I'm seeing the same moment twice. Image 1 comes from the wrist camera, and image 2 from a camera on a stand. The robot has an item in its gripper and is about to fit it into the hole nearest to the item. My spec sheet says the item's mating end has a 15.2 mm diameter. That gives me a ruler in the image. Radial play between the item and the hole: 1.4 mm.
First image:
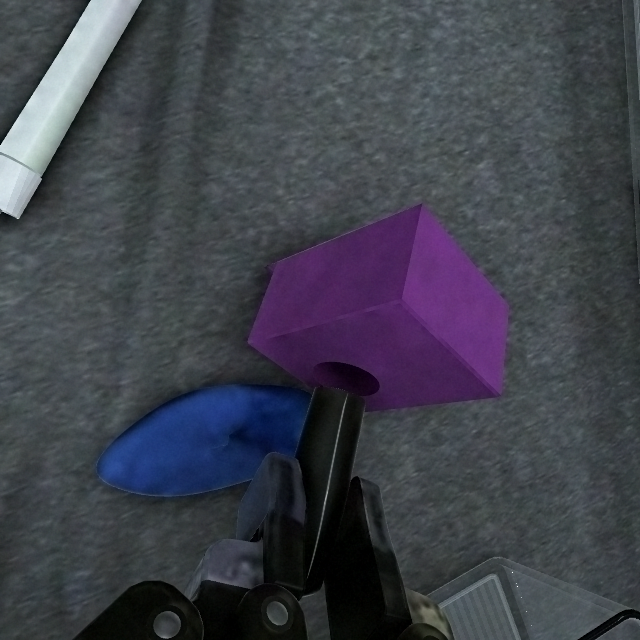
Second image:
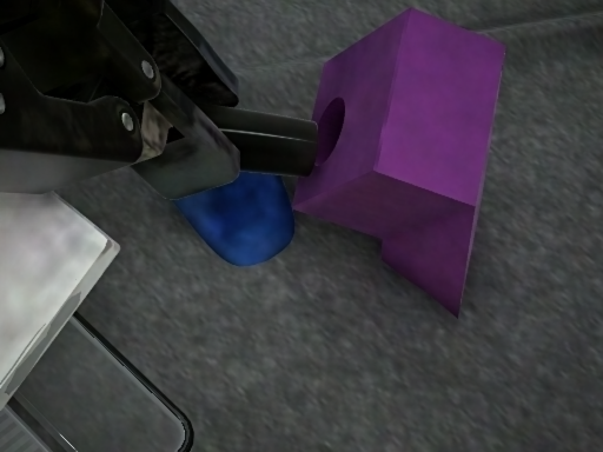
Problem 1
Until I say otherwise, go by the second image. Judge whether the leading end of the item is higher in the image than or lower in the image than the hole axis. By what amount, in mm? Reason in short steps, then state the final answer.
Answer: Leading end at (311,149), hole at (328,131)
Gap along the axis ≈ 1.5 mm
Pushed straight in, it lands at (316,151)
Its miss has a component of 22.8 px toward the bottom of the picture
Scale that way ≈ 4.0 px/mm
Offset = 22.8 / 4.0 = 5.7 mm
Answer: Lower, 5.7 mm

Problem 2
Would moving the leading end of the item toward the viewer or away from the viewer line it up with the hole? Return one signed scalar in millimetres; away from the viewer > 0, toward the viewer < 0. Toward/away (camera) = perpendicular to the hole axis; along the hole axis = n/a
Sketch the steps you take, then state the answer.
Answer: The second image: leading end at (311,149), hole at (328,131)
The first image: leading end at (340,394), hole at (345,379)
Let g be the gap along the axis, d the offset away from the second image's camera, and s the offset downward in the second image
s ≈ 5.7 mm
In the second image it looks 2.4 mm out along the axis: 0.94 g + 0.34 d = 2.4
In the first image it looks -0.3 mm across the axis (right is positive): -0.9 d + 0.44 s = -0.3
Solving: g = 1.4 mm, d = 3.1 mm
Answer: -3.1

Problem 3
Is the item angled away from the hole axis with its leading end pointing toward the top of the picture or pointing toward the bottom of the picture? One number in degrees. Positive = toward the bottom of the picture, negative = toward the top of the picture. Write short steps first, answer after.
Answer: Leading end at (311,149)
20 mm back along its center line: (233,139)
If it were straight, that would be at (238,124)
The difference has a component of 16.0 px toward the bottom of the picture
At about 4.05 px/mm, that's 16.0 / 4.05 = 4.0 mm
Its back end leans asin(4.0 / 20) = 12° that way, so its leading end points toward the top of the picture
Answer: -12

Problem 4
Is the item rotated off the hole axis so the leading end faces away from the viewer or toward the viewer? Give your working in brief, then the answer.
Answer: Leading end at (311,149)
20 mm back along its center line: (233,139)
If it were straight, that would be at (238,124)
The difference has a component of 2.1 px away from the viewer
At about 1.13 px/mm, that's 2.1 / 1.13 = 1.9 mm
Its back end leans asin(1.9 / 20) = 5° that way, so its leading end points toward the viewer
Answer: Toward
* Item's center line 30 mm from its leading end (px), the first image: (311,509)
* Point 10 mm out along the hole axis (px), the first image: (336,414)
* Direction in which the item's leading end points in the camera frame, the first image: [0.25, -0.91, 0.31]
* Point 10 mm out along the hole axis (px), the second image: (292,118)
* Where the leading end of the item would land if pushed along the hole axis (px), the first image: (341,389)

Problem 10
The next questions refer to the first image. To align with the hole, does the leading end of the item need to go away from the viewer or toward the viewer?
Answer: Toward

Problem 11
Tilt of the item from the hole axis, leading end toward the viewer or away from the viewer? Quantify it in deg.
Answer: Toward, 13°
